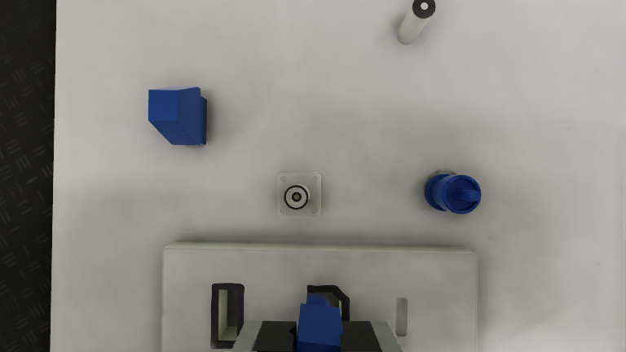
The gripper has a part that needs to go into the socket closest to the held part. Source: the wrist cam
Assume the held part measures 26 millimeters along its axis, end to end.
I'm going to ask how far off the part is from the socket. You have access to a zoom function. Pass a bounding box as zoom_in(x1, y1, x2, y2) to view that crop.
zoom_in(250, 212, 390, 352)
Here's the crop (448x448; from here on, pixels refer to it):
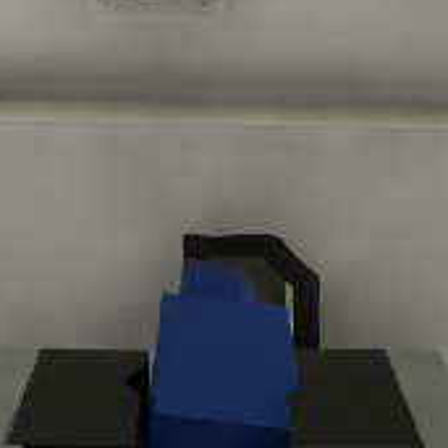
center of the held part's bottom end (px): (210,333)
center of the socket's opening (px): (249,337)
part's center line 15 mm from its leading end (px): (211,438)
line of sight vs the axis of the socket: 27°
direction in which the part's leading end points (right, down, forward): [0.00, -0.13, 0.99]
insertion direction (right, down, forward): [0.02, 0.01, 1.00]
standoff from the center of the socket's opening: 6.9 mm
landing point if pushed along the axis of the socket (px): (211,303)
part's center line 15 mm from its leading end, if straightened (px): (209,416)
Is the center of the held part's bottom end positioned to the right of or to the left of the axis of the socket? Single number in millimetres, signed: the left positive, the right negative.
4.3
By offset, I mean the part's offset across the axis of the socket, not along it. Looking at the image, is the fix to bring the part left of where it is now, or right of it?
The fix is to bring it right.
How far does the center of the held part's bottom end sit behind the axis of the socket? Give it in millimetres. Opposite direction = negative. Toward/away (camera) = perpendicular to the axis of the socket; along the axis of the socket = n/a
-3.9
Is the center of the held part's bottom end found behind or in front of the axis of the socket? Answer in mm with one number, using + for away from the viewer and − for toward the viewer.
-3.9
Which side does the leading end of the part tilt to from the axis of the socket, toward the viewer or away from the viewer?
toward
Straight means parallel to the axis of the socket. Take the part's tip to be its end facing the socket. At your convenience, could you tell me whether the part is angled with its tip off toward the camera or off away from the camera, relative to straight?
Toward
